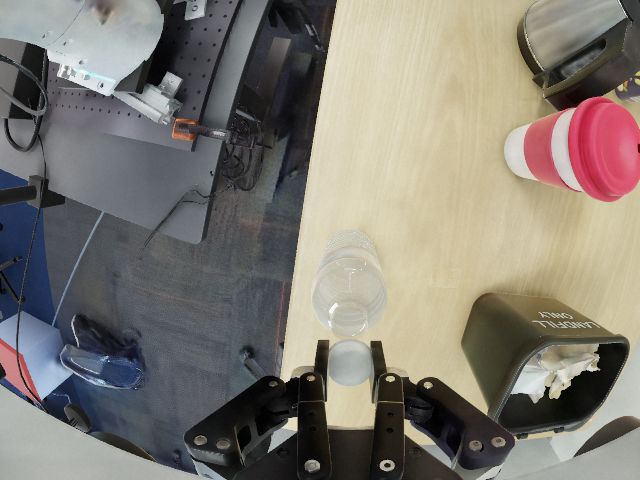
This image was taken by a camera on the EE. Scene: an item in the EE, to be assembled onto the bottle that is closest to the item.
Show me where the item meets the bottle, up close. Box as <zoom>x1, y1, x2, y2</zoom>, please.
<zoom>270, 290, 400, 420</zoom>
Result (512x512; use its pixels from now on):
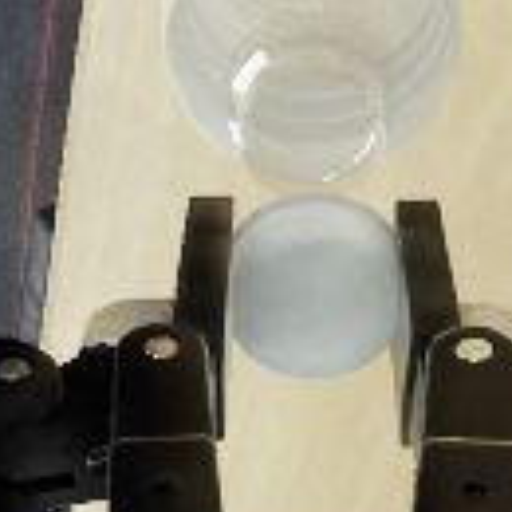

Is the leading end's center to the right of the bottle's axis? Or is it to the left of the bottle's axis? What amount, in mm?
0.7 mm right

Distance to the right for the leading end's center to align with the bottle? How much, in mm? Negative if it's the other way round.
-0.7

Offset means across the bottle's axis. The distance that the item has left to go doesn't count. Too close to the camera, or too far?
Too far.

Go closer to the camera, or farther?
Closer.

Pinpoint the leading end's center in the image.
[313, 271]

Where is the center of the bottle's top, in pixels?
[311, 121]

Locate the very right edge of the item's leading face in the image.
[406, 270]

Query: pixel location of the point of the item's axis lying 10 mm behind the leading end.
[314, 305]

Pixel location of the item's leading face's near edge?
[315, 191]

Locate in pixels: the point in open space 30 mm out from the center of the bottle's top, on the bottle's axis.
[310, 211]

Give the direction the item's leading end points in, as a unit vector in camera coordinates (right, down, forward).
[0.08, -0.16, 0.98]

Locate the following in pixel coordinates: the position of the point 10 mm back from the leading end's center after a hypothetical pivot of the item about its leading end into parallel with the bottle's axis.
[313, 308]

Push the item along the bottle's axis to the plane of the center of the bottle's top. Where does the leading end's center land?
[315, 174]
